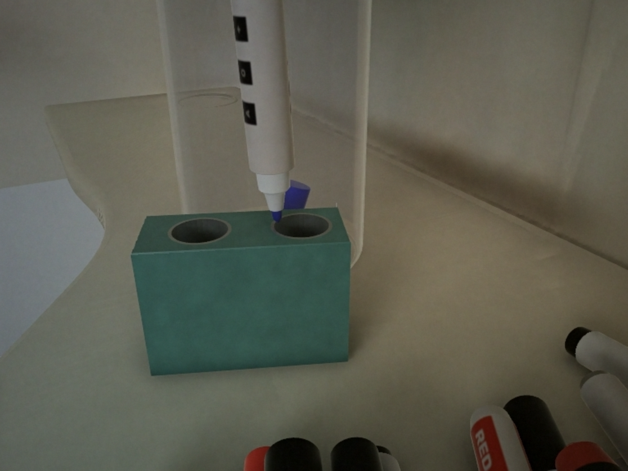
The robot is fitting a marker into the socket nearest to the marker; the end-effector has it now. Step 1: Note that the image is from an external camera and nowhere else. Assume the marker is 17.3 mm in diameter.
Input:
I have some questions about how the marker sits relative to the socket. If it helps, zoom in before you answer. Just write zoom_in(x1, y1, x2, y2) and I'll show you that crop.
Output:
zoom_in(190, 80, 420, 310)
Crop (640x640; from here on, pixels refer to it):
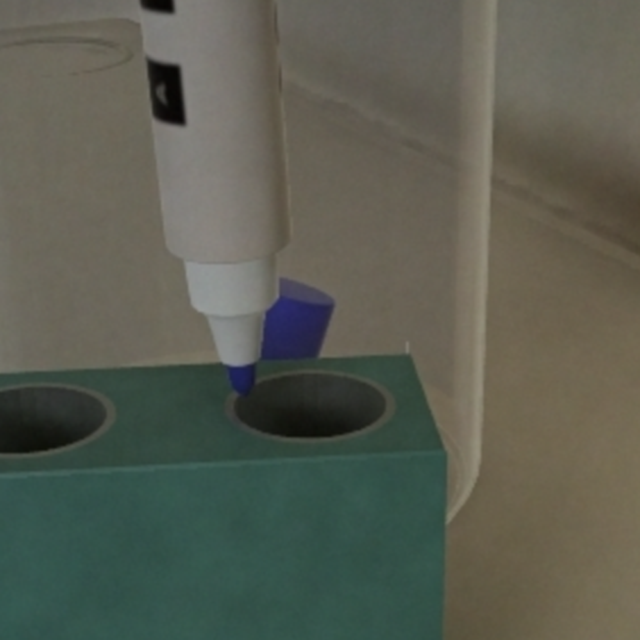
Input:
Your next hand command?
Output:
Swing the marker's top 3° to the right, pivoting on its leading end. Move the marker 9.4 mm to the right and 3.0 mm nearer to the camera. Then push it straight in.
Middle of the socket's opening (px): (310, 404)
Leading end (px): (243, 395)
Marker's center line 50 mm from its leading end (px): (211, 45)
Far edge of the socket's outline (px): (307, 373)
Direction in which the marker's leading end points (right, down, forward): [0.05, 0.88, 0.47]
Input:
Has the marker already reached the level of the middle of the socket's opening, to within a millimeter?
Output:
Yes
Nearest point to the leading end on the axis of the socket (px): (310, 402)
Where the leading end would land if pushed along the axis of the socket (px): (243, 397)
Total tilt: 3°
